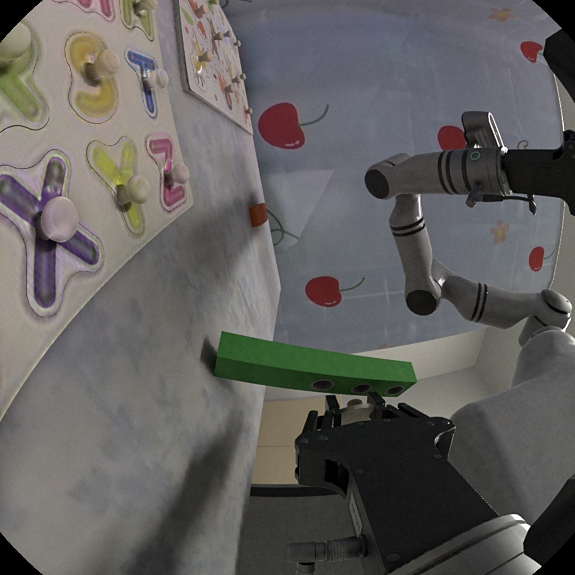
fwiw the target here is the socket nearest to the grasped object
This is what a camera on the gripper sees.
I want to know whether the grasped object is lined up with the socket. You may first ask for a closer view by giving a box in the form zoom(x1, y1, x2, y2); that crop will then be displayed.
zoom(300, 340, 400, 440)
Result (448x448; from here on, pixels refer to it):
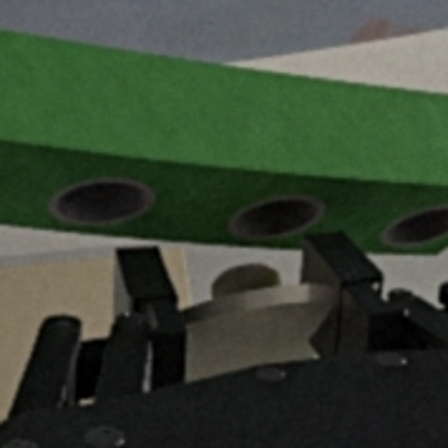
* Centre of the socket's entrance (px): (276, 218)
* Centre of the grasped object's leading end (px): (243, 269)
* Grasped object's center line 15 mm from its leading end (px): (255, 347)
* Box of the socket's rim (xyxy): [234, 199, 318, 236]
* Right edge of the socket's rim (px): (318, 209)
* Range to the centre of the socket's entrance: 21.2 cm
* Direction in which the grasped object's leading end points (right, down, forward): [-0.01, -0.67, 0.74]
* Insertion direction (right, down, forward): [-0.01, -0.67, 0.74]
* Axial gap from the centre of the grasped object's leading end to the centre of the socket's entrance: 7.4 mm
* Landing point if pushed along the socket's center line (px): (237, 232)
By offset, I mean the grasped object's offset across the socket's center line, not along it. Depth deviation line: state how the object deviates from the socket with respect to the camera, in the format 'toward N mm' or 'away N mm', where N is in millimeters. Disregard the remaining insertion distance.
away 3.1 mm
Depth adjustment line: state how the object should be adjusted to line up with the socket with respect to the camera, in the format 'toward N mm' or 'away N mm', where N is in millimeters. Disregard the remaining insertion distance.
toward 3.1 mm
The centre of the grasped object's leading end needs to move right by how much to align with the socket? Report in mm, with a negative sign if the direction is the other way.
+7.2
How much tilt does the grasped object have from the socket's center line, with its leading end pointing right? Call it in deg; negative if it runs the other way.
0.0
